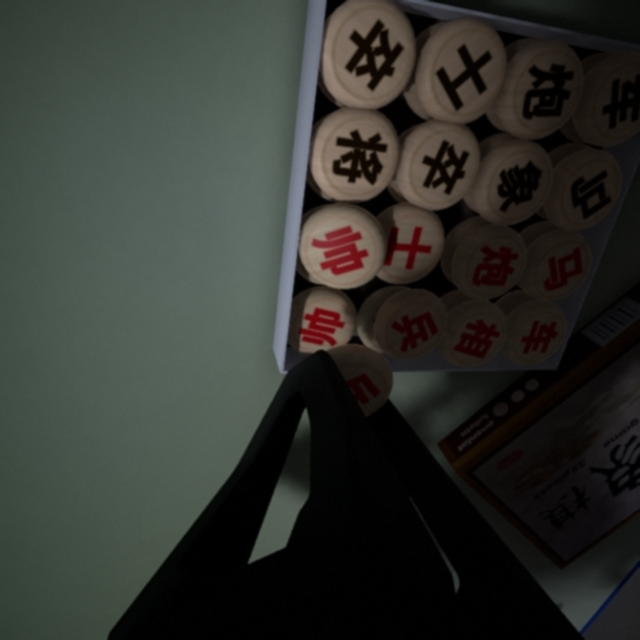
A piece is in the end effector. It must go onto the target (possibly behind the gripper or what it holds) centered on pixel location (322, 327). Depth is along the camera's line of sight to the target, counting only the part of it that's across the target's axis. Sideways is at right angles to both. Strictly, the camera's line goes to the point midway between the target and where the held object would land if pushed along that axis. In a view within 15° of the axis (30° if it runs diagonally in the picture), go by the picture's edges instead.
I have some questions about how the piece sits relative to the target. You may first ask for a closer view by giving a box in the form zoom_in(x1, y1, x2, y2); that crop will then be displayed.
zoom_in(230, 240, 400, 410)
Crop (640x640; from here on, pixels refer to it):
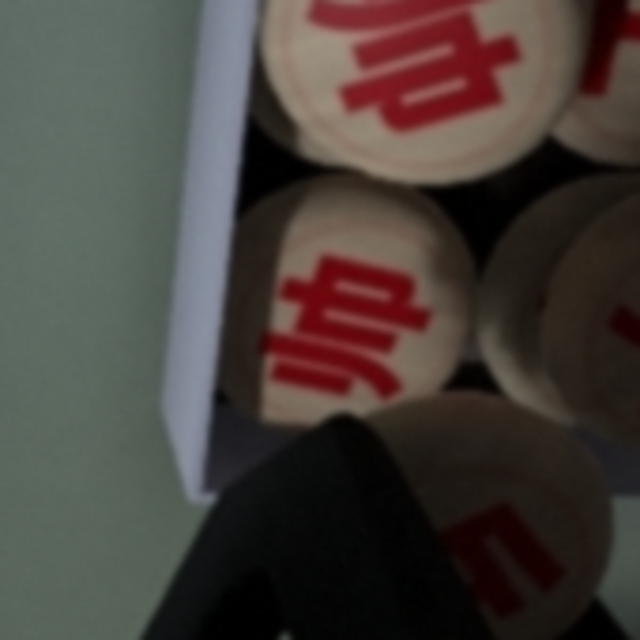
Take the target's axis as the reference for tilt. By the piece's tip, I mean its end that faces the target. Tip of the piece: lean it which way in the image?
Left
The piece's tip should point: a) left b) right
a
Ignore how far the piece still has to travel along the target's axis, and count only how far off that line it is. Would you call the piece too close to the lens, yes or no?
No
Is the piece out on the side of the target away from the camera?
Yes
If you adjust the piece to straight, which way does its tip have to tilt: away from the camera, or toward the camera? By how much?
Away from the camera, 4 degrees
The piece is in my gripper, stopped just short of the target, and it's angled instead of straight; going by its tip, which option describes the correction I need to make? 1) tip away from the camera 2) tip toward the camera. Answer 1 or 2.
1
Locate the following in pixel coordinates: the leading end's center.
(436, 507)
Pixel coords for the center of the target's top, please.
(348, 328)
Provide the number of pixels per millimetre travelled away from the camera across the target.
9.3
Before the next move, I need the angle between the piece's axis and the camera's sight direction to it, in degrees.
42°
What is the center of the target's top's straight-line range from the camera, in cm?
16.9 cm
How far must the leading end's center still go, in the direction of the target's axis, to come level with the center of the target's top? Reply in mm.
26.9 mm
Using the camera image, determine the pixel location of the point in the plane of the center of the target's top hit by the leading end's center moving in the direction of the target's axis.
(356, 349)
